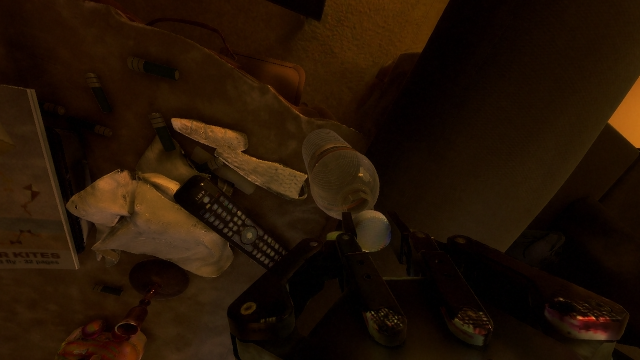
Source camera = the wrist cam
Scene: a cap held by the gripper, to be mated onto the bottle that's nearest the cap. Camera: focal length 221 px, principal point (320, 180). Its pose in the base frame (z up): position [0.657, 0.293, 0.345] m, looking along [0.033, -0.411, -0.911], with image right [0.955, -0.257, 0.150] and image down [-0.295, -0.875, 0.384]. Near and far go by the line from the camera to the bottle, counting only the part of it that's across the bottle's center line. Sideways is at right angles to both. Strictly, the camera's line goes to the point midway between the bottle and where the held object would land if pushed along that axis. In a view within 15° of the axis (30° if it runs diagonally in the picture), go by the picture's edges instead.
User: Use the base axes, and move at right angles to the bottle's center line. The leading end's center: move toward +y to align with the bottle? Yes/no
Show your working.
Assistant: Move to the right ≈ 1.3 mm, along [0.96, 0.27, 0.00]
Move away from the viewer ≈ -12.1 mm, along [0.27, -0.96, 0.00]
y: 1.3 × 0.27 + -12.1 × -0.96 = 12.0 mm
Answer: yes
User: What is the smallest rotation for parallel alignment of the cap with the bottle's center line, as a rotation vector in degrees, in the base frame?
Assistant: [10, 8, 0]
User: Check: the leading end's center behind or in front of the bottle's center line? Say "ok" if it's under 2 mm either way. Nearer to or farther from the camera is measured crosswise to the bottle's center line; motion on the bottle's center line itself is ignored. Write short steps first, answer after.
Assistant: Leading end at (369, 228), bottle at (359, 209)
Gap along the axis ≈ 9.6 mm
Pushed straight on, it lands at (364, 220)
Its miss has a component of 12.7 px away from the viewer
Scale that way ≈ 1.05 px/mm
Offset = 12.7 / 1.05 = 12.1 mm
Answer: behind
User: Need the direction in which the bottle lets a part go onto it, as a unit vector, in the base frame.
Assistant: [0.00, 0.00, -1.00]
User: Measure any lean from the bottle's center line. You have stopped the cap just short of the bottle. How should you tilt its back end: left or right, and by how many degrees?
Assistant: Right, 4°
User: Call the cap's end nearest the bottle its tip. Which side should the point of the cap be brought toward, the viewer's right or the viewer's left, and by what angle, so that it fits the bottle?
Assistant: The viewer's left, 4°
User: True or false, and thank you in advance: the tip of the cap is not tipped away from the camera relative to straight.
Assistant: False
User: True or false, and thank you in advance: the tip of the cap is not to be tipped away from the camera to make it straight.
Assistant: True
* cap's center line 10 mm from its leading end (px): (371, 234)
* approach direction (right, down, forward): [-0.15, -0.38, 0.91]
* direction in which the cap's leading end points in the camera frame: [0.02, -0.26, 0.97]
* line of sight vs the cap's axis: 29°
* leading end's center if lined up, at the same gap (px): (363, 215)
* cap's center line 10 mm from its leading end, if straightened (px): (374, 236)
